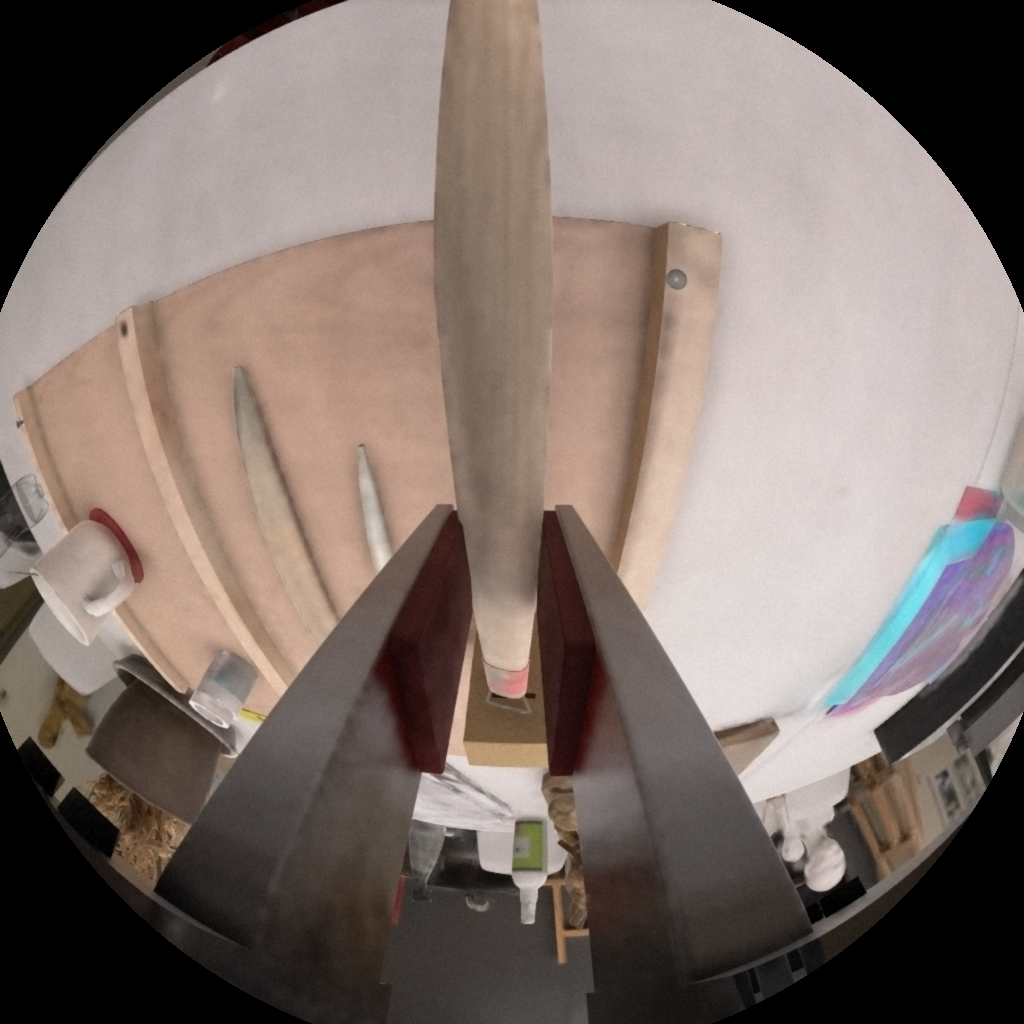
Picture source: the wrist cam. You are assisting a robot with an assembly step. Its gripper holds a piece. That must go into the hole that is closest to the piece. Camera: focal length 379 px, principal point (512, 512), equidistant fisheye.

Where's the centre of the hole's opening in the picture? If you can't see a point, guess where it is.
(511, 695)

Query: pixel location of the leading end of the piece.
(508, 708)

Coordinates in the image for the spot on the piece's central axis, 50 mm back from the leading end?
(507, 674)

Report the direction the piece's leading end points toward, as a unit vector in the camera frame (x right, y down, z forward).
[0.00, 0.69, 0.72]

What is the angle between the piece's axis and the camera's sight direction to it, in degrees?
14°

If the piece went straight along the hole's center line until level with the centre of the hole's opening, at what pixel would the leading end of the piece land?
(508, 710)

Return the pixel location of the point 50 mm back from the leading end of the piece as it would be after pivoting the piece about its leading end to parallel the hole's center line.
(508, 645)

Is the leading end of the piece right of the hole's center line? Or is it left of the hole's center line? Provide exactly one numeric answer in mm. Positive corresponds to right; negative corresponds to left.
-1.4

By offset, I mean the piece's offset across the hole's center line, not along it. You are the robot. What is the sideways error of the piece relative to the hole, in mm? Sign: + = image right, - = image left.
-1.4 mm

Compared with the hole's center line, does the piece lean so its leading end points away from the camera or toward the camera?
away

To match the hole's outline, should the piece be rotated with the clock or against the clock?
against

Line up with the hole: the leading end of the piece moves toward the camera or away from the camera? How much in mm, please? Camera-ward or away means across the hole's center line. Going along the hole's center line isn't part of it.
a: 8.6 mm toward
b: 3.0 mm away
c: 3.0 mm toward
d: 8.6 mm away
d

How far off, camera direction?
8.6 mm too close to the camera.

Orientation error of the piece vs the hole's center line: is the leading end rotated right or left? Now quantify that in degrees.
right, 1°

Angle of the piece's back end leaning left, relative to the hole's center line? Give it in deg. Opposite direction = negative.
1
